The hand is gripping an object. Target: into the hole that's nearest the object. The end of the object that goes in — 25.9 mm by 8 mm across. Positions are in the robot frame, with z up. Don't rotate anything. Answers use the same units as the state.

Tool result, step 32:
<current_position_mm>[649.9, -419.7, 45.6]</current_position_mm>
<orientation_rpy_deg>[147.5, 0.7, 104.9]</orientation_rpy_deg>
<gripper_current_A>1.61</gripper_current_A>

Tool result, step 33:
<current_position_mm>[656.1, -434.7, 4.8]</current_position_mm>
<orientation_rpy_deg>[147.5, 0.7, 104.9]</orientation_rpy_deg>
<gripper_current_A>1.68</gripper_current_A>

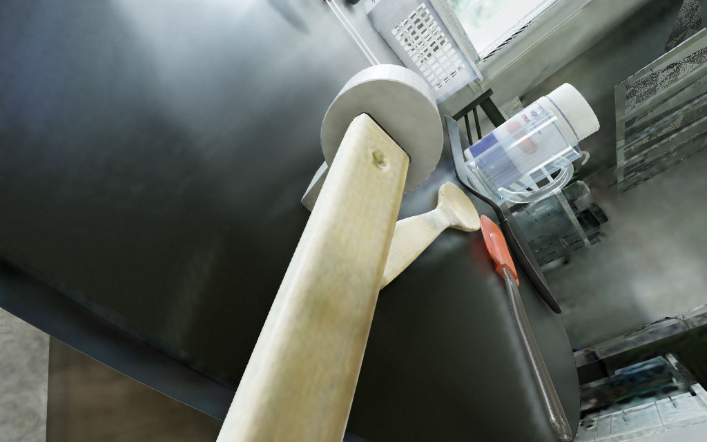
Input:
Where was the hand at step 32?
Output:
[649.9, -419.7, 45.6]
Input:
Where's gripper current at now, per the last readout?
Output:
1.68 A
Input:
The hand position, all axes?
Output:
[656.1, -434.7, 4.8]
